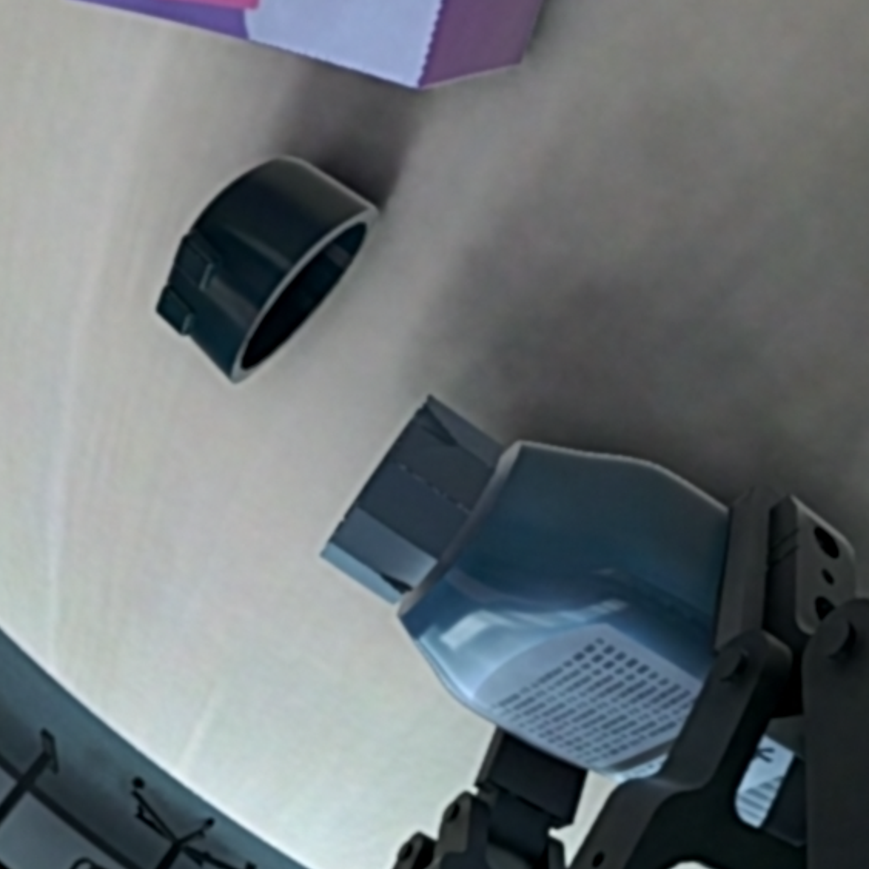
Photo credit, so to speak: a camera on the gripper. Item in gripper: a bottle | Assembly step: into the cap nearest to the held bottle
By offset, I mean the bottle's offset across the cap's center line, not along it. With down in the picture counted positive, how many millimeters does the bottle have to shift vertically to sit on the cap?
-16.1 mm
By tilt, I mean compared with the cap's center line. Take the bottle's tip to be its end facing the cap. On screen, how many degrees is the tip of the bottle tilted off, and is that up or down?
4°, down
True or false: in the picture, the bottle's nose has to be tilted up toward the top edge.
True
